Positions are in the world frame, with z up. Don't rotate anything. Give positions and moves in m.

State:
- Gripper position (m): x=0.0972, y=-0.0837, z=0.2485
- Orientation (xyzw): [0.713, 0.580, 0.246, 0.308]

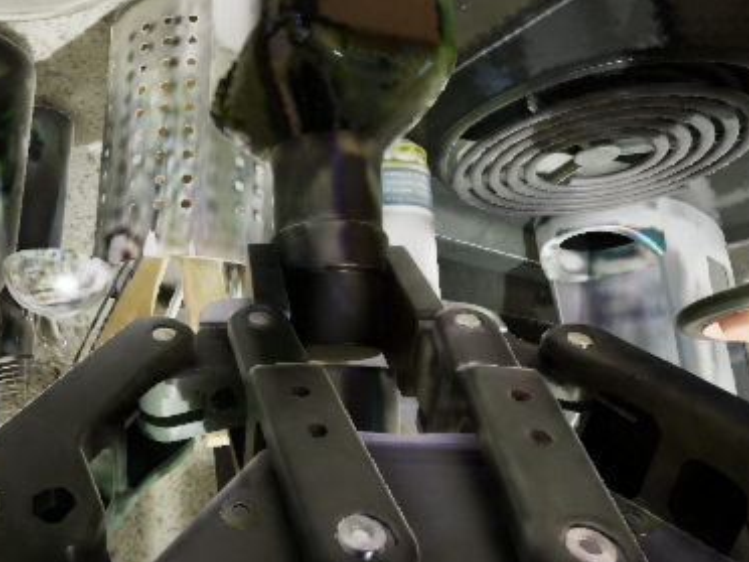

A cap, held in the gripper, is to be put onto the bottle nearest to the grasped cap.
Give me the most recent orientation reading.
[0.713, 0.580, 0.246, 0.308]
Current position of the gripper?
x=0.0972, y=-0.0837, z=0.2485
